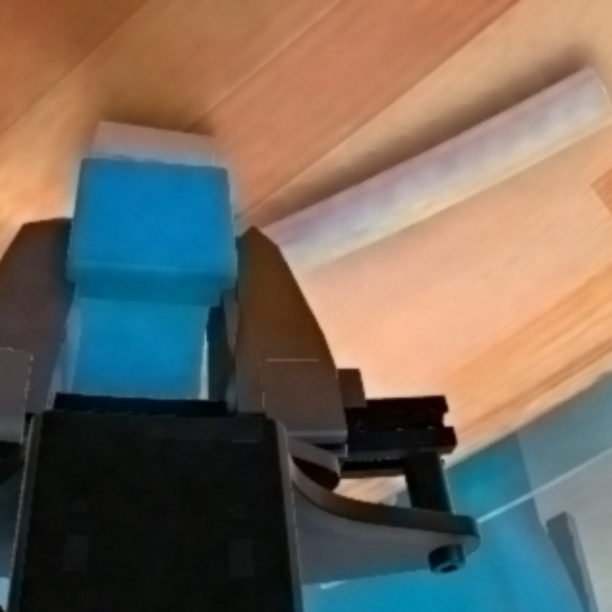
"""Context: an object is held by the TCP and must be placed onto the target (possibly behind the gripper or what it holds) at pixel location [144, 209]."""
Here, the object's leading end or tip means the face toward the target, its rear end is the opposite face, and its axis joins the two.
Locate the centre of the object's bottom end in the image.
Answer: [142, 265]
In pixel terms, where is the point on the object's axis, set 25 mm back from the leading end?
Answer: [139, 355]
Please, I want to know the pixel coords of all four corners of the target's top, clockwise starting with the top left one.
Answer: [88, 149], [212, 166], [196, 263], [82, 247]
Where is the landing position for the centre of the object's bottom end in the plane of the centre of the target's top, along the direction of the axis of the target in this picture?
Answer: [153, 203]
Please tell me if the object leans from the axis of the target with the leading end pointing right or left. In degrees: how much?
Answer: Left, 6°
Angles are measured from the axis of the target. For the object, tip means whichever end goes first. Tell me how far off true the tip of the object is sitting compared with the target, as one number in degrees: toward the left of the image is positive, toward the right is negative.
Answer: 6°
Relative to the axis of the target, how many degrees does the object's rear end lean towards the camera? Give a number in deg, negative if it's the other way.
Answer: -5
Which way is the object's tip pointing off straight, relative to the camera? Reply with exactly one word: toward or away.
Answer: toward
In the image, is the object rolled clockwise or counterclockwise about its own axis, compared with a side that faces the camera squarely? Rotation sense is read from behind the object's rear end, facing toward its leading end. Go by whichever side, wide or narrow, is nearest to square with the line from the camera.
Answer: Clockwise
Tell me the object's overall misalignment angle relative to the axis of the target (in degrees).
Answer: 7°
